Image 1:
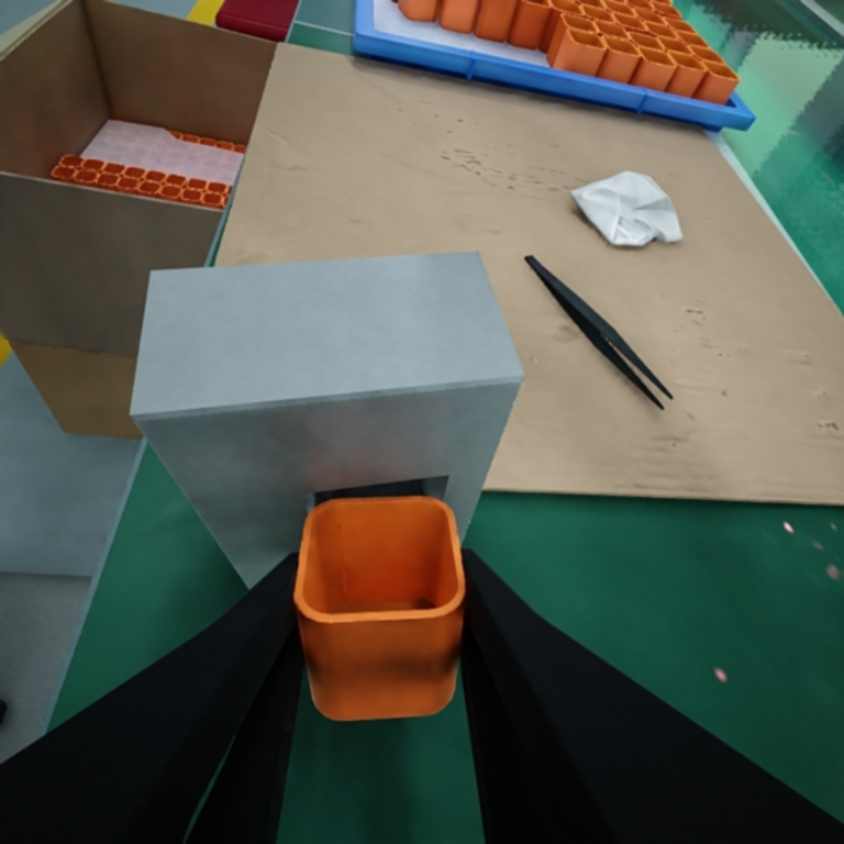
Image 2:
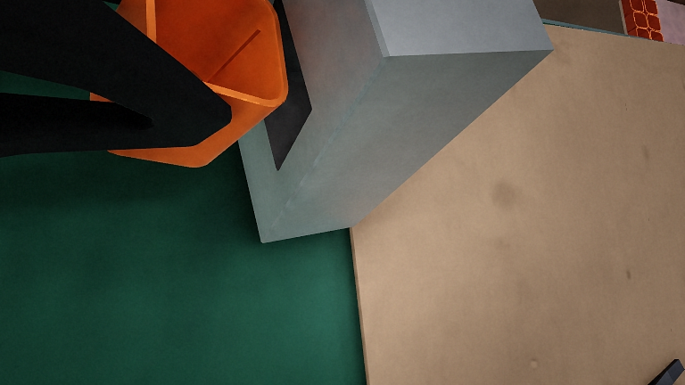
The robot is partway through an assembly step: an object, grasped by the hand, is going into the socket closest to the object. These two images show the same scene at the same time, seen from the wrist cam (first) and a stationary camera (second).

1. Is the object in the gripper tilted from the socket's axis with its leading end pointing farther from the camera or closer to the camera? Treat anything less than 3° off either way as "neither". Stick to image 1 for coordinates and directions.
farther
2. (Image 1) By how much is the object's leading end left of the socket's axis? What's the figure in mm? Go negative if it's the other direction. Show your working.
Leading end at [381, 550], socket at [377, 517]
Gap along the axis ≈ 8.8 mm
Pushed straight in, it lands at [376, 517]
Its miss has a component of 0.6 px left
Scale that way ≈ 3.99 px/mm
Offset = 0.6 / 3.99 = 0.2 mm
Final answer: +0.2
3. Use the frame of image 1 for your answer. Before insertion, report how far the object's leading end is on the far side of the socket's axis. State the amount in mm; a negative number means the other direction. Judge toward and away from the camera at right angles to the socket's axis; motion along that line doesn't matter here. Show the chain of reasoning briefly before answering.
Image 1: leading end at [381, 550], socket at [377, 517]
Image 2: leading end at [244, 90], socket at [277, 88]
Let g be the gap along the axis, d the offset away from image 1's camera, and s the offset to the right in image 1
s ≈ -0.1 mm
In image 1 it looks 8.1 mm out along the axis: 0.92 g + 0.4 d = 8.1
In image 2 it looks 0.0 mm across the axis (down is positive): 0.56 d + 0.83 s = 0.0
Solving: g = 8.7 mm, d = 0.1 mm
Final answer: +0.1
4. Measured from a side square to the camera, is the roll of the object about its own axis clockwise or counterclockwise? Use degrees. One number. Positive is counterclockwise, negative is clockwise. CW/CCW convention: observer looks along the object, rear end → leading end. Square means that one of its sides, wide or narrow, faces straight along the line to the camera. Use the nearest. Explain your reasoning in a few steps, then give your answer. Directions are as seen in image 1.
Across its leading end, its midline runs from [327, 552] to [435, 548]
Square to the camera, that would run from [327, 552] to [435, 549]
So it's rolled about 1° counterclockwise
Final answer: +1
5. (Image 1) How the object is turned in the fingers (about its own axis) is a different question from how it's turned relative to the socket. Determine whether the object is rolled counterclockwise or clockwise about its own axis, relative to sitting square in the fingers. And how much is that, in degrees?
0°
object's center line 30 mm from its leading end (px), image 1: [383, 665]
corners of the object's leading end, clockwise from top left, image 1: [321, 497], [437, 493], [432, 595], [332, 600]
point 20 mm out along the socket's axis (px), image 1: [389, 596]
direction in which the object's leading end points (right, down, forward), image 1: [-0.07, -0.54, 0.84]
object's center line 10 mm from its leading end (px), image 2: [208, 79]
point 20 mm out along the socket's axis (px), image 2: [198, 93]
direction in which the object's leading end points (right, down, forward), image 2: [0.73, 0.13, 0.67]
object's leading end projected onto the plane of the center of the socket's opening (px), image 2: [277, 88]
